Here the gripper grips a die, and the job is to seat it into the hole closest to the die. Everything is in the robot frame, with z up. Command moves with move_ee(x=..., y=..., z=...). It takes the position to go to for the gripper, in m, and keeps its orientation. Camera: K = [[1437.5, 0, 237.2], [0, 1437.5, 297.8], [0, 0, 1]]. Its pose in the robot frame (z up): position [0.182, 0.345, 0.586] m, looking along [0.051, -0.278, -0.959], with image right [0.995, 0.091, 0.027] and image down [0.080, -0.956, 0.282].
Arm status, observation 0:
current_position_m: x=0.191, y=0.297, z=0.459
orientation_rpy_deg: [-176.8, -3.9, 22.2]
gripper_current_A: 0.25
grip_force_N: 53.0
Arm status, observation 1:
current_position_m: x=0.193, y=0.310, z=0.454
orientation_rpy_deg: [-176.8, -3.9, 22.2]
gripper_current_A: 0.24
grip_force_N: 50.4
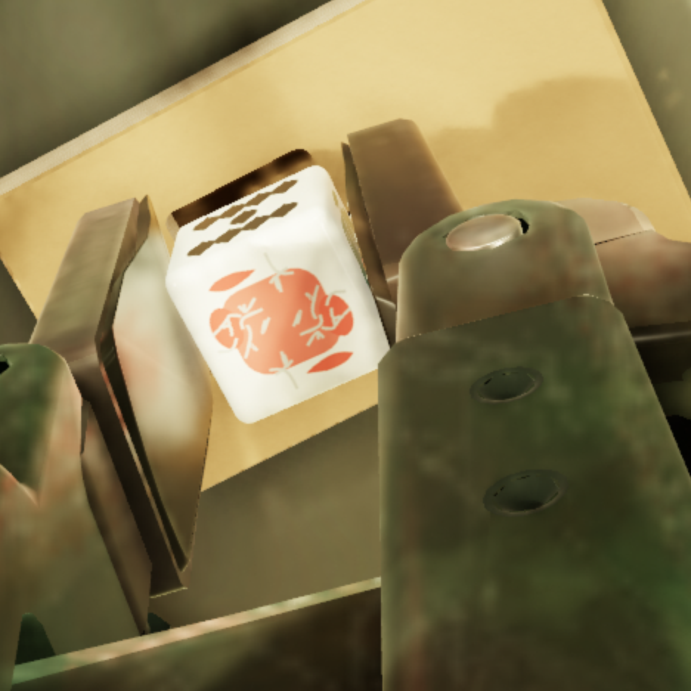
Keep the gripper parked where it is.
move_ee(x=0.193, y=0.310, z=0.454)
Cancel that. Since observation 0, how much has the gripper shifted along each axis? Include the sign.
x=0.002, y=0.013, z=-0.005
